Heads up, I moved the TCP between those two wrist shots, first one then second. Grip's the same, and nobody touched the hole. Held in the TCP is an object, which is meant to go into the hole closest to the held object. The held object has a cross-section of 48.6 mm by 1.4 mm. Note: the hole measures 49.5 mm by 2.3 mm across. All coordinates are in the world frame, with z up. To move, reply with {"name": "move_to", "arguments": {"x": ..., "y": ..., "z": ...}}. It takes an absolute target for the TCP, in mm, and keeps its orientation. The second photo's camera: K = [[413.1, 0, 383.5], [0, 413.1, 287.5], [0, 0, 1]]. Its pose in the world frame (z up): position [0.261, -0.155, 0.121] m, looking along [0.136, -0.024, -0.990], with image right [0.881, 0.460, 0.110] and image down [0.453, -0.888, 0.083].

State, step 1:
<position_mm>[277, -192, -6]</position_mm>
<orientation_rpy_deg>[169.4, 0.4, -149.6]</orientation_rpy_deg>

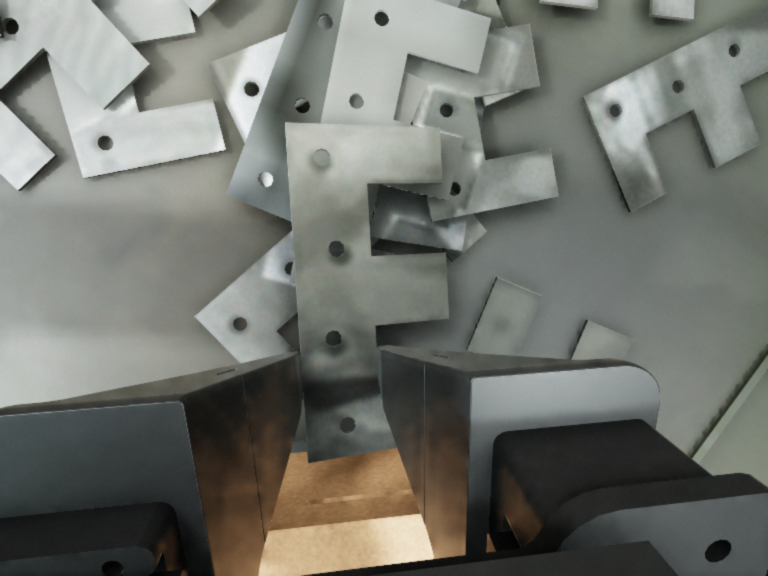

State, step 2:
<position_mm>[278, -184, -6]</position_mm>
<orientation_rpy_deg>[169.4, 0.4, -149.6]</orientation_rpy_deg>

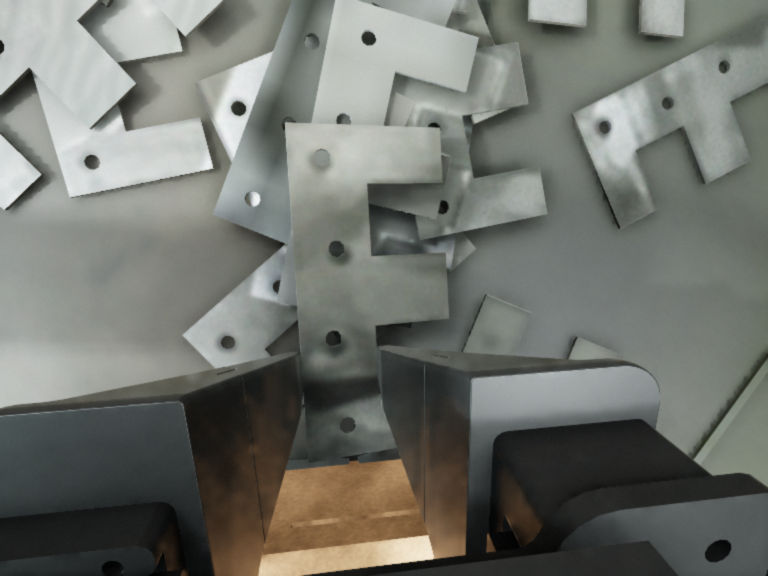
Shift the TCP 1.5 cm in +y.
{"name": "move_to", "arguments": {"x": 278, "y": -169, "z": -6}}
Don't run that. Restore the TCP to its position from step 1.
{"name": "move_to", "arguments": {"x": 277, "y": -192, "z": -6}}
